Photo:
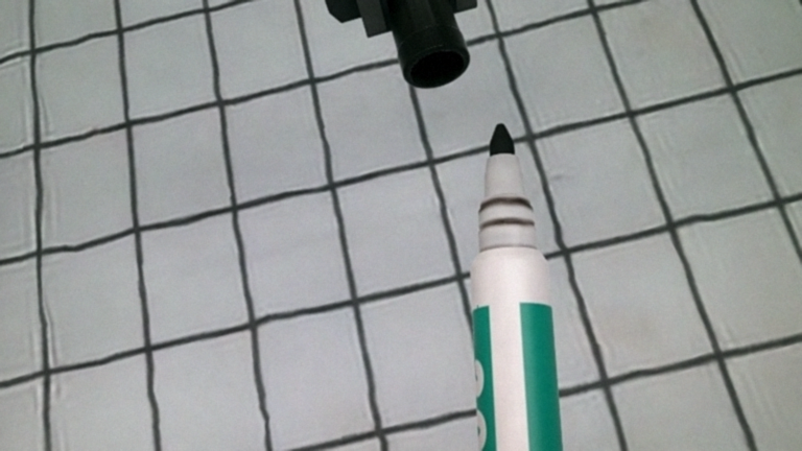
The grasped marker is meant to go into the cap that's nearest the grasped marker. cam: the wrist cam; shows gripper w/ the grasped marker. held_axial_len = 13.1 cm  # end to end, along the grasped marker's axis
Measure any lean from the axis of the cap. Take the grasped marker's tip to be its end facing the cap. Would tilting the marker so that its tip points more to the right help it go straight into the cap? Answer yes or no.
no
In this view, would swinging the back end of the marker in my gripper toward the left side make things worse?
Yes
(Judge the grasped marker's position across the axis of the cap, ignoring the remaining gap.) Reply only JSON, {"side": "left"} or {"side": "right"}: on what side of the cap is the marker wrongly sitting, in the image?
{"side": "right"}
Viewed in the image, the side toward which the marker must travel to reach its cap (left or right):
Left
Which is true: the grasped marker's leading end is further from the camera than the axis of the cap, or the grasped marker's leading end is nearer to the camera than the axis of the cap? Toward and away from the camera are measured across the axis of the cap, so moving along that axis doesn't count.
nearer
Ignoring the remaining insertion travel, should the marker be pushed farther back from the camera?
Yes.
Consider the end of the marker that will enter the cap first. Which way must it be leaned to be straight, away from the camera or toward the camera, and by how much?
Away from the camera, 6°
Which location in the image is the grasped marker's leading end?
(500, 124)
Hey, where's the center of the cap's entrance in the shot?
(437, 68)
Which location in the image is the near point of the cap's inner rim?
(431, 53)
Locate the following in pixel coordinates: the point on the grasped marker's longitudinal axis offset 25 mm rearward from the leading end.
(507, 235)
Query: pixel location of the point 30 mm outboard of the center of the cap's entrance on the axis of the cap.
(472, 179)
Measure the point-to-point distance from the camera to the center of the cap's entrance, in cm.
20.9 cm
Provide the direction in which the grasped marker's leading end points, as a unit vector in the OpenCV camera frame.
[-0.03, -0.96, 0.28]
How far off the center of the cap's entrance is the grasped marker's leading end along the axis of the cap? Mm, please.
21 mm
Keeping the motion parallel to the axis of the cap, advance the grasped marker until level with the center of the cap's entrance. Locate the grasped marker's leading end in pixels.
(473, 46)
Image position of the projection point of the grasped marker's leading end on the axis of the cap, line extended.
(462, 145)
